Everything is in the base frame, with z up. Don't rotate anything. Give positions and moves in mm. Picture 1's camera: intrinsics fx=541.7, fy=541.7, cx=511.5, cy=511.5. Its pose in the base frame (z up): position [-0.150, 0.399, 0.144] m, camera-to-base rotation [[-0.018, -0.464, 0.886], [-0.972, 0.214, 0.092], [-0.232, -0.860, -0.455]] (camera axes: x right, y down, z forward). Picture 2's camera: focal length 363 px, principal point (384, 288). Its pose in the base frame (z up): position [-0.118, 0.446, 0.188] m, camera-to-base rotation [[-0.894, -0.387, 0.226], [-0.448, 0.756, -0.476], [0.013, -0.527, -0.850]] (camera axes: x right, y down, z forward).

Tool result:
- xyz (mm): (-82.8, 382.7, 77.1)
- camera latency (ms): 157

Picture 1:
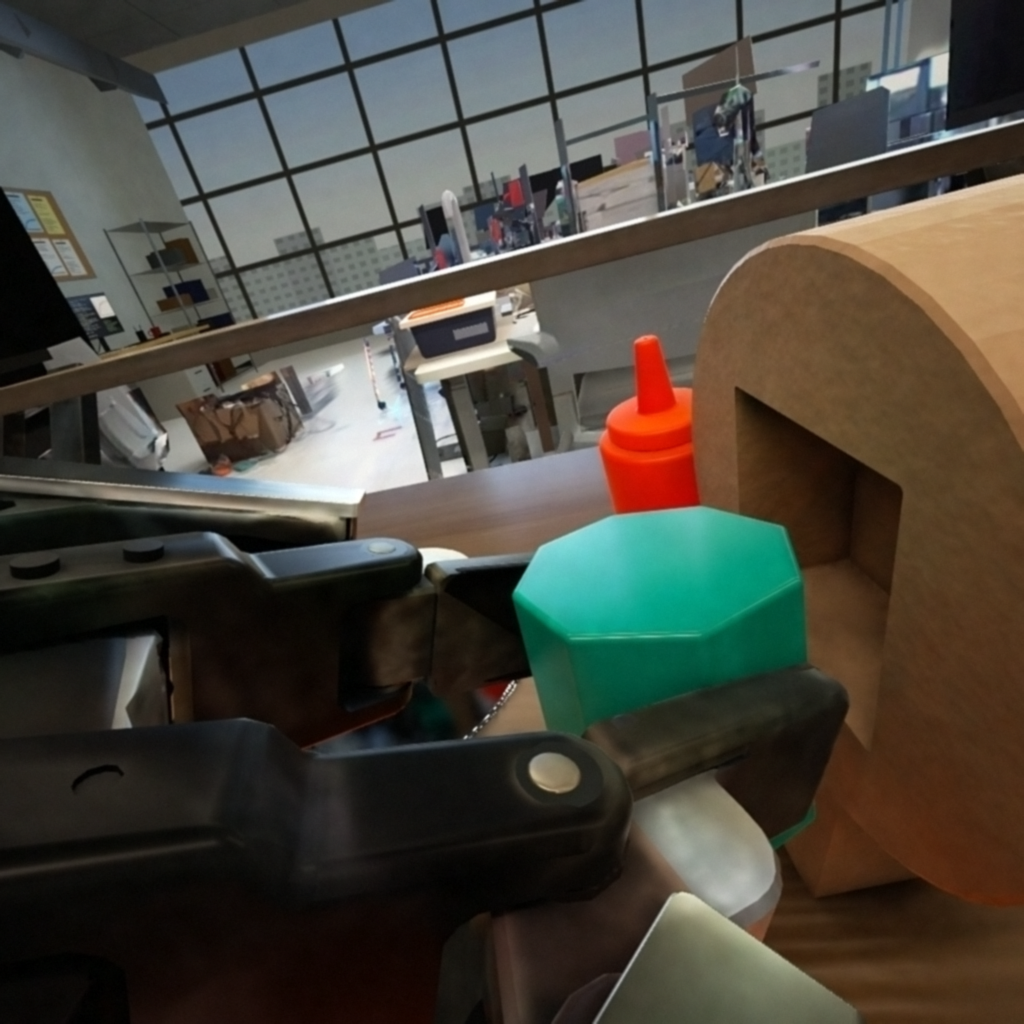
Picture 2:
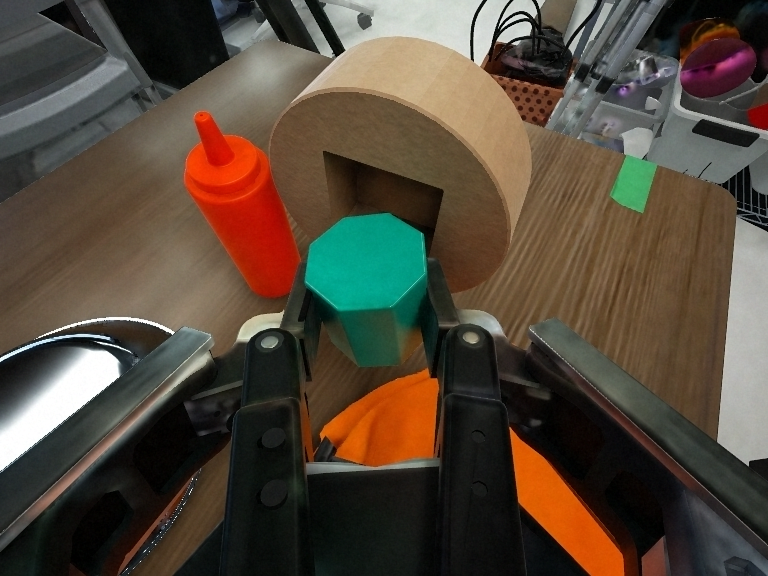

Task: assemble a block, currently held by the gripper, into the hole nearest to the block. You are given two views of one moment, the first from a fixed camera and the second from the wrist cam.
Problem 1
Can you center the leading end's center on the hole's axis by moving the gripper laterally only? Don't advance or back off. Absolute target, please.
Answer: (-81.9, 382.7, 88.4)
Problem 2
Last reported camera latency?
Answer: 157 ms
